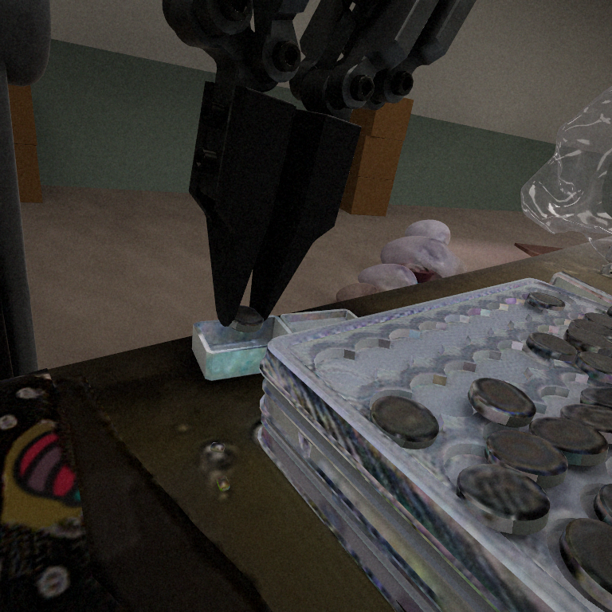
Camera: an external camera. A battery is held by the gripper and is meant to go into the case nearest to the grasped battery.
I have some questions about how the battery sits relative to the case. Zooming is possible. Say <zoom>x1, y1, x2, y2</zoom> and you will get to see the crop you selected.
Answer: <zoom>180, 210, 360, 390</zoom>
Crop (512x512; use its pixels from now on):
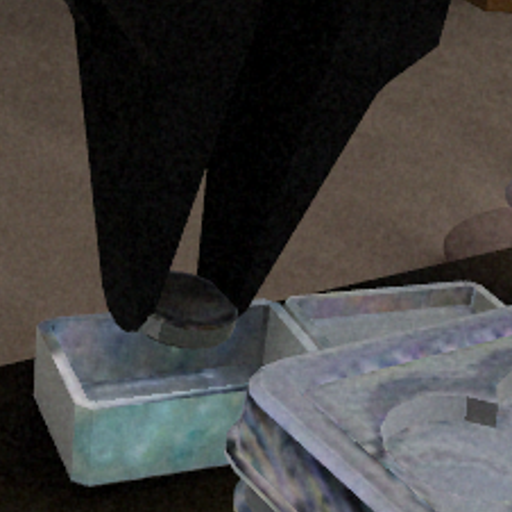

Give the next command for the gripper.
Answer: Swing the battery's upper end 8° left, pivoting on its lower end. Shift the battery 2 mm to the near side. Then slide it straight in.

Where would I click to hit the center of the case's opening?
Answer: [188, 348]

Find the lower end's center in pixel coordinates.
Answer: [177, 322]

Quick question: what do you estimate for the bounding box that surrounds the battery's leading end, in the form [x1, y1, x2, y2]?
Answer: [121, 293, 231, 354]

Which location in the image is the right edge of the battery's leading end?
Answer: [231, 335]

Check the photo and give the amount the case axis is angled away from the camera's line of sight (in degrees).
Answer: 61°

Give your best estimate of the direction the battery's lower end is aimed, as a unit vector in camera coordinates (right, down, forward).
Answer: [-0.30, 0.86, 0.42]

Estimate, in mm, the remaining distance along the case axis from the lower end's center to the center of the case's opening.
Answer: 2 mm

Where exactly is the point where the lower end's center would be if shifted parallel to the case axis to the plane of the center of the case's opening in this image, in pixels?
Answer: [175, 338]
